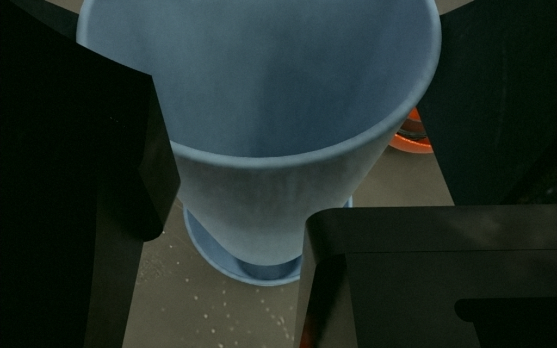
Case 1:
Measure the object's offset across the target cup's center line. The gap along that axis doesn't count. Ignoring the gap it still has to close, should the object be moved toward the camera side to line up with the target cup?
No
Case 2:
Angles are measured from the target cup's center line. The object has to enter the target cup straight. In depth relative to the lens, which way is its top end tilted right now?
Away from the lens
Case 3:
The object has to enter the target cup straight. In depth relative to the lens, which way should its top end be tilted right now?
Toward the lens
